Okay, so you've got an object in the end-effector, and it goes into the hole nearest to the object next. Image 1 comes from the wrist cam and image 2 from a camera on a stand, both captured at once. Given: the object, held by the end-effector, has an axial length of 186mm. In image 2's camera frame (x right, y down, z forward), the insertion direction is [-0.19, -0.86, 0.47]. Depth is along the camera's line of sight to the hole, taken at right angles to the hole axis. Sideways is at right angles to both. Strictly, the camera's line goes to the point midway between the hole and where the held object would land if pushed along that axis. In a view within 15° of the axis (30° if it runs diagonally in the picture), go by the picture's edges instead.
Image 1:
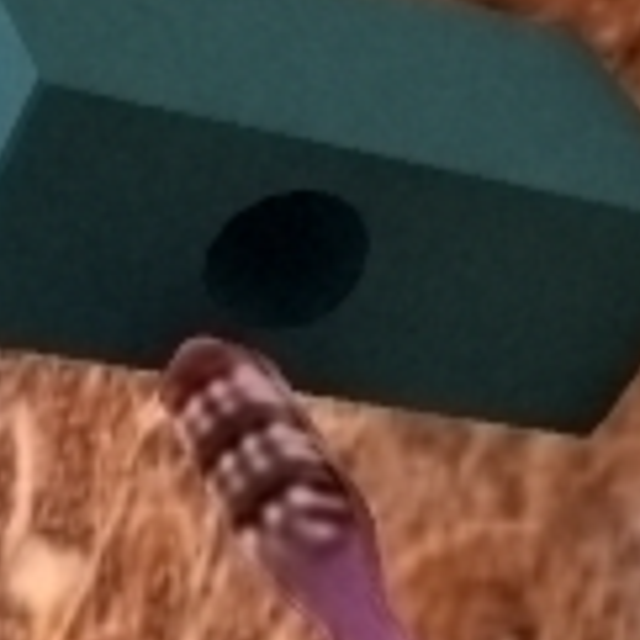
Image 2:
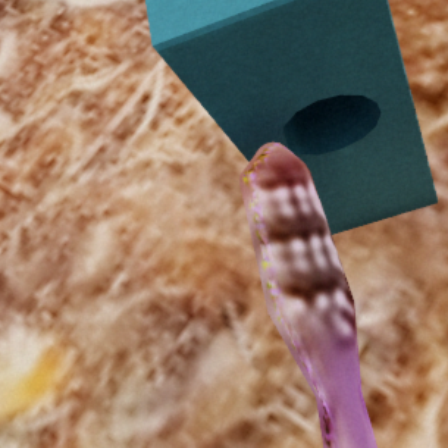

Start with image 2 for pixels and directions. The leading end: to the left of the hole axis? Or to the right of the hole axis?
Left
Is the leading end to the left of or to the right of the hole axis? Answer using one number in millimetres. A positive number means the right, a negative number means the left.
-11.0
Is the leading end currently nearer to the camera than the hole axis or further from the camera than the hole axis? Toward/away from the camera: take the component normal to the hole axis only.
Nearer
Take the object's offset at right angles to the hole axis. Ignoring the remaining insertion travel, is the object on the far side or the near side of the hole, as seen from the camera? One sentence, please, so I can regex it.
It is on the near side.
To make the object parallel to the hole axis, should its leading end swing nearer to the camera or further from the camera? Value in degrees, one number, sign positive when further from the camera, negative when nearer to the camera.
0
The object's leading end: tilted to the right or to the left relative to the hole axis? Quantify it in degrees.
Left, 1°
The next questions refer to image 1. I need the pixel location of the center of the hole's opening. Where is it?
(286, 263)
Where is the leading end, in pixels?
(205, 359)
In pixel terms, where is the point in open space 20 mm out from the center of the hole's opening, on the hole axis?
(361, 390)
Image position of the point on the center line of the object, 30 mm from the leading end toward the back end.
(318, 563)
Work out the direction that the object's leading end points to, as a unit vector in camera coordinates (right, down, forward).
[-0.33, -0.61, 0.72]
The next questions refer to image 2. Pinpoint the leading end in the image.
(269, 153)
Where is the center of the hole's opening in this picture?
(329, 126)
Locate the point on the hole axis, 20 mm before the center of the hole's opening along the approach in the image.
(358, 231)
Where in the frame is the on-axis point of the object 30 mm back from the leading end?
(312, 331)
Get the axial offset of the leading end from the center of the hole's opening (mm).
4.8 mm
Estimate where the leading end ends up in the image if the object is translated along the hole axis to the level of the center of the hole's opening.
(263, 128)
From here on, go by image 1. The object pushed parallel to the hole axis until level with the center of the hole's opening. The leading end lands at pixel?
(189, 329)
